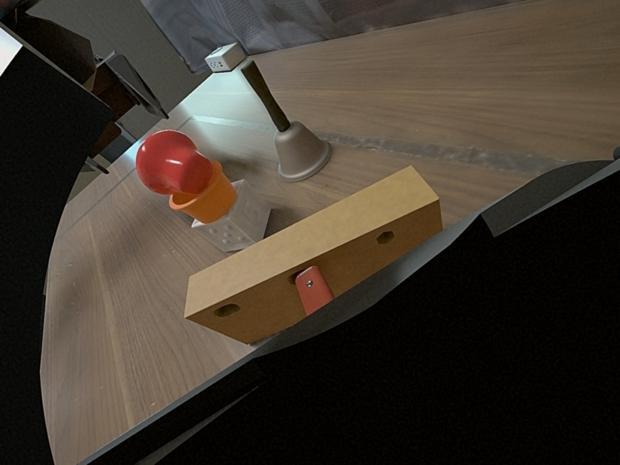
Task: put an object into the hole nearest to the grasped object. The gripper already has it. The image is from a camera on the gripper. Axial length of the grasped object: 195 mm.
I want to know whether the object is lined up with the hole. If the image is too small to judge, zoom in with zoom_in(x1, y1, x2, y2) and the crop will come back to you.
zoom_in(280, 220, 380, 320)
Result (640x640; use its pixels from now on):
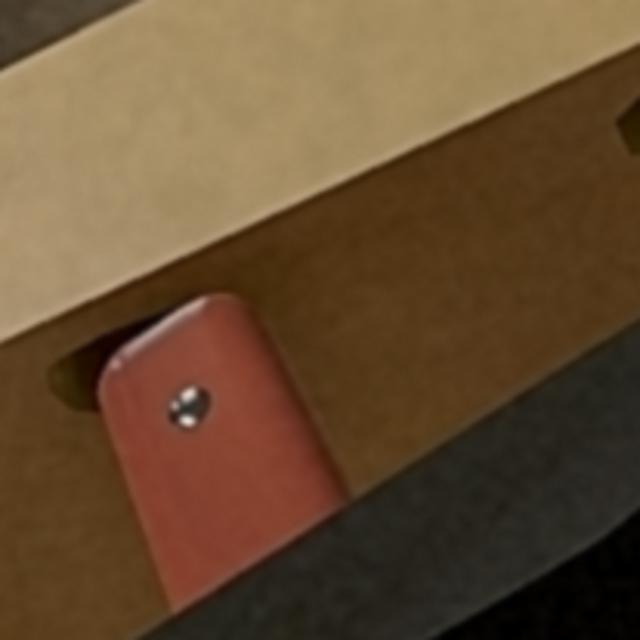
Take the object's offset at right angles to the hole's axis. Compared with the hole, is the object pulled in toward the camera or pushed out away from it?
Pulled in
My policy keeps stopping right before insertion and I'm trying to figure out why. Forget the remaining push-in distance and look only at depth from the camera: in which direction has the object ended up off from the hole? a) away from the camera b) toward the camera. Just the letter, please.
b
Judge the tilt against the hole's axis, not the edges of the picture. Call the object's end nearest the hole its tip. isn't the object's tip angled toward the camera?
no
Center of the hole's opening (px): (134, 361)
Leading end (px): (177, 342)
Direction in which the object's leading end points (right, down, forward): [-0.28, -0.50, 0.82]
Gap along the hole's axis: 4 mm
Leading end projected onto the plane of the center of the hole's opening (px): (169, 310)
